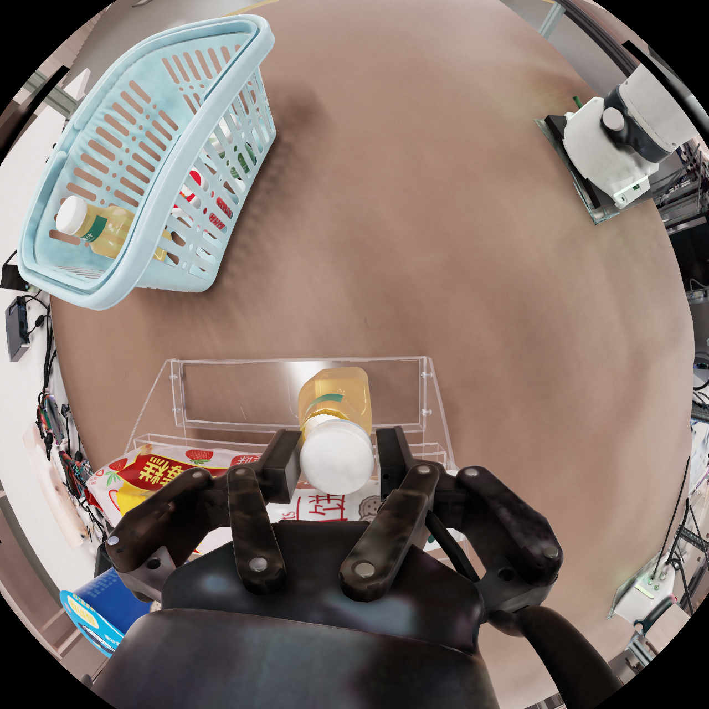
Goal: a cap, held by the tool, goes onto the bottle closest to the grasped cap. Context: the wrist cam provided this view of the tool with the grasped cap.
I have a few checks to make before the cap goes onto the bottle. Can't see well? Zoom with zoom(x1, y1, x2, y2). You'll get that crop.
zoom(250, 390, 390, 530)
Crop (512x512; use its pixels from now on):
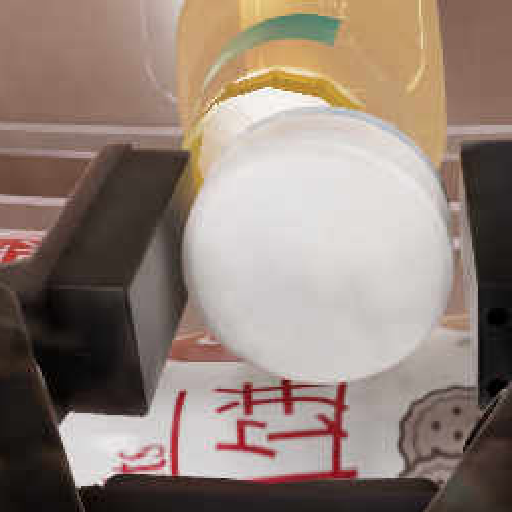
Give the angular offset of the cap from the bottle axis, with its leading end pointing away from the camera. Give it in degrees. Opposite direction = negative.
-1
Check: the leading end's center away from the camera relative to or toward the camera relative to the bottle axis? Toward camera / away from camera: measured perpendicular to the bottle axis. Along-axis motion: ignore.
Away
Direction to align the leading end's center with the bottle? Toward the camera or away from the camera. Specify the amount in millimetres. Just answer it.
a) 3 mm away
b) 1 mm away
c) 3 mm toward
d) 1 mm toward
d
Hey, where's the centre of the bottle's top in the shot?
(276, 186)
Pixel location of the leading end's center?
(324, 226)
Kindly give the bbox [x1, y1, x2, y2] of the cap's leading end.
[198, 105, 452, 337]
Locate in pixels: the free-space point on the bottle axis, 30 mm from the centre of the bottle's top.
(250, 258)
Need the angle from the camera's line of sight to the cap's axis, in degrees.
22°
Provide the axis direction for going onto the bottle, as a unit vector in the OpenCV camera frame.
[0.02, -0.04, 1.00]
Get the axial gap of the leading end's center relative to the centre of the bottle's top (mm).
8 mm
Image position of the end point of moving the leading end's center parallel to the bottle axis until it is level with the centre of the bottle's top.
(328, 207)
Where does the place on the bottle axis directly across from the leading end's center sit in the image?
(270, 204)
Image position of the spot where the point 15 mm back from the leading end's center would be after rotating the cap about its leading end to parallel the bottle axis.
(316, 264)
